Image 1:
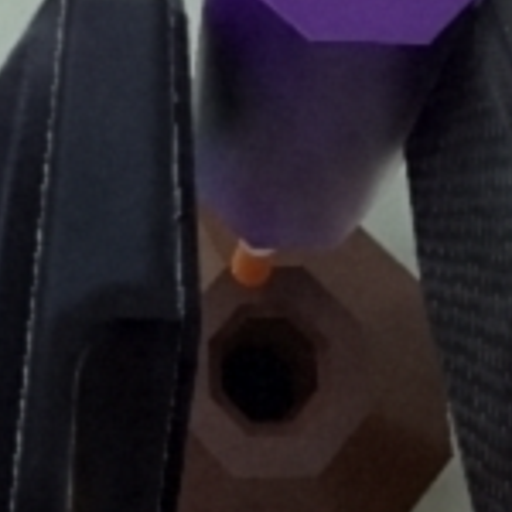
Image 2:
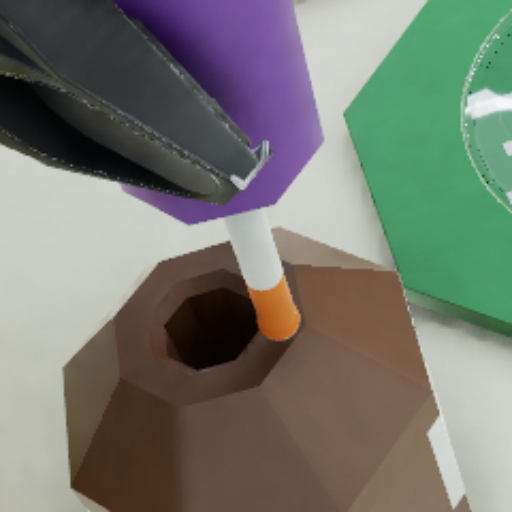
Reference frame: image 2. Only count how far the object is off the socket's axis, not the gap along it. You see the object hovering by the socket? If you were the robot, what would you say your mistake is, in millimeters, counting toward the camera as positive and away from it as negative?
+7.5 mm
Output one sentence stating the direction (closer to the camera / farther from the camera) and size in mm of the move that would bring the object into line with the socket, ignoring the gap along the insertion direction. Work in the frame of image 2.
Move it 7.5 mm farther from the camera.
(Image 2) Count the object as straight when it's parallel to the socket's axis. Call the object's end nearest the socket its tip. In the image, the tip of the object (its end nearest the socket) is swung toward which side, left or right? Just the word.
left
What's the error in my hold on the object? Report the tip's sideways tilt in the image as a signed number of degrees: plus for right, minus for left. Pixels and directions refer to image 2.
-2°
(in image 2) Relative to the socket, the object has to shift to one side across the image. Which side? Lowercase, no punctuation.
left
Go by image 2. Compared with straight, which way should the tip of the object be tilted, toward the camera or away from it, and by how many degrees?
Toward the camera, 9°
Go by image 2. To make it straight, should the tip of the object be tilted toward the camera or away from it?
The tip should be tilted 9° toward the camera.
